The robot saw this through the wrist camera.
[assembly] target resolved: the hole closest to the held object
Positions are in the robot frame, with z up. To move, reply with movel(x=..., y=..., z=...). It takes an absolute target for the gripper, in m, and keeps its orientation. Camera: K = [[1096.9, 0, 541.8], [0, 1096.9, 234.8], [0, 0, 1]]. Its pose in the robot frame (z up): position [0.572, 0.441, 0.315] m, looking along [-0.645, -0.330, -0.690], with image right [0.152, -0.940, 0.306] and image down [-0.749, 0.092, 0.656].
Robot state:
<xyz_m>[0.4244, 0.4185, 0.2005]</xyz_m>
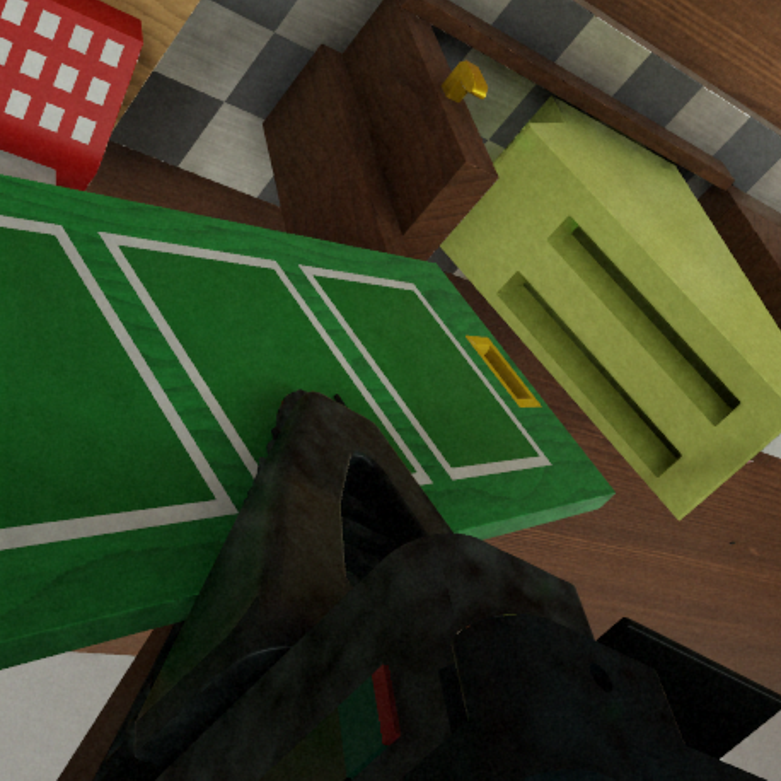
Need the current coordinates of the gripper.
[0.4244, 0.4185, 0.2005]
